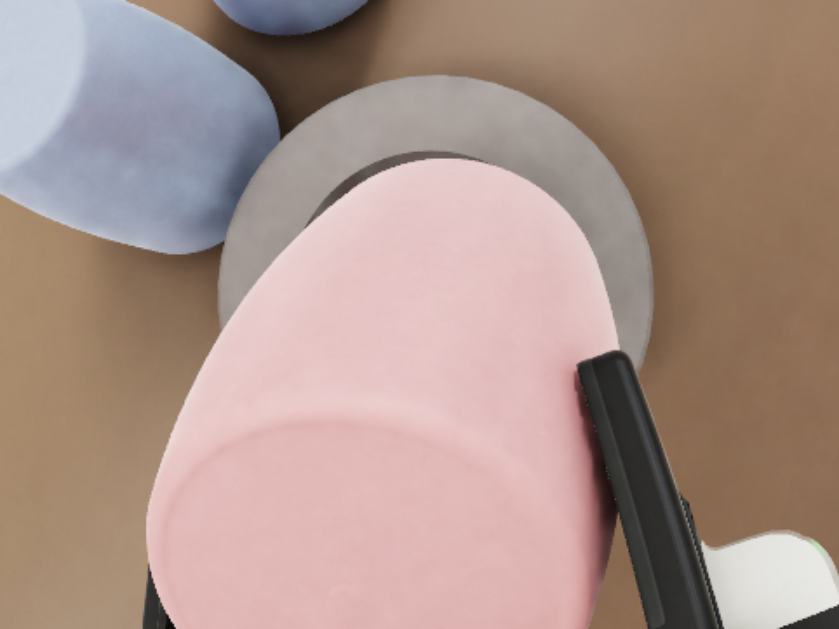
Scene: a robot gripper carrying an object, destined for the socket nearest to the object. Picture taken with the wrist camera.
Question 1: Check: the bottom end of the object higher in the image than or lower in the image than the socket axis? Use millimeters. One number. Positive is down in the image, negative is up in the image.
7
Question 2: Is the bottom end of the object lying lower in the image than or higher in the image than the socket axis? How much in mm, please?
lower, 7 mm
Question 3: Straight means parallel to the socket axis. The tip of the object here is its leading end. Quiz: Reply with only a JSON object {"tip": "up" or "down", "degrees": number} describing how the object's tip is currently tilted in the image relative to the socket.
{"tip": "up", "degrees": 18}
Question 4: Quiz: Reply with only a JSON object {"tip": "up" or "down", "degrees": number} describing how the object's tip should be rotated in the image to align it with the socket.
{"tip": "down", "degrees": 18}
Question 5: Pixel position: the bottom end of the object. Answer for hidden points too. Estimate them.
[447, 316]
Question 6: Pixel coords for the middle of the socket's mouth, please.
[426, 292]
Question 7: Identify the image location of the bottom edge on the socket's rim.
[426, 436]
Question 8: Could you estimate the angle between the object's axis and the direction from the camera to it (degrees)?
19°
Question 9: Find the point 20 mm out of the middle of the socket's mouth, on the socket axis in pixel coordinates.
[416, 289]
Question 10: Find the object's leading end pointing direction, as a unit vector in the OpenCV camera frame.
[0.17, -0.36, 0.92]
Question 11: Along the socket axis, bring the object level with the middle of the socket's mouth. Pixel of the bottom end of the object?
[457, 316]
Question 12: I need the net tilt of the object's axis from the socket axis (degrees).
18°
